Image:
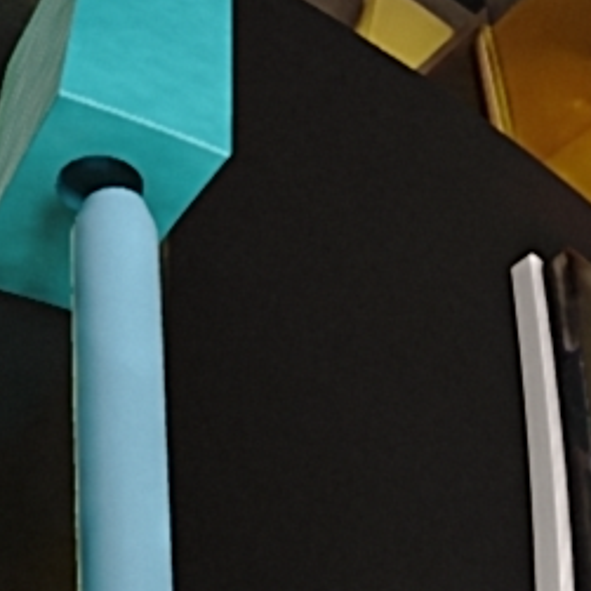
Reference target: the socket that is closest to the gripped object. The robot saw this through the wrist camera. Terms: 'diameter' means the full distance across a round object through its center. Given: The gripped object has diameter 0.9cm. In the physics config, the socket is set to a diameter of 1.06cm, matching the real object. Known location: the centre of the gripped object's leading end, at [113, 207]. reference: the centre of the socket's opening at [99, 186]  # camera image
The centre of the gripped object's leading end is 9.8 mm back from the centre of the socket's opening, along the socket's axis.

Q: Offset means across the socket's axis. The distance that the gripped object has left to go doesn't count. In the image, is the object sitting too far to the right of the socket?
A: Yes

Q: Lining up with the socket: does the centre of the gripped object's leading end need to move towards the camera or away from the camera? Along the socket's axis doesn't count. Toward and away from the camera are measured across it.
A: away

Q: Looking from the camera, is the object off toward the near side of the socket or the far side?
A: Near side

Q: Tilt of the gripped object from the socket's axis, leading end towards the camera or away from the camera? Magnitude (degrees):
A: 5° towards

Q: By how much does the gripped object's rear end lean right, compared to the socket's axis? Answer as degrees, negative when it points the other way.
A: 6

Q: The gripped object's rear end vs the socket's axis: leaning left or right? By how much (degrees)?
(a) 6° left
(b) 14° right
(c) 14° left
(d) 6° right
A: d
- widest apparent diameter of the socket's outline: 89 px
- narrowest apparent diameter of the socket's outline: 61 px
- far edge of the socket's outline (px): [96, 215]
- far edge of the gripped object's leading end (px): [110, 229]
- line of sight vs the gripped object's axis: 50°
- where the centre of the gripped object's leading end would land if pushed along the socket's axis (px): [119, 152]
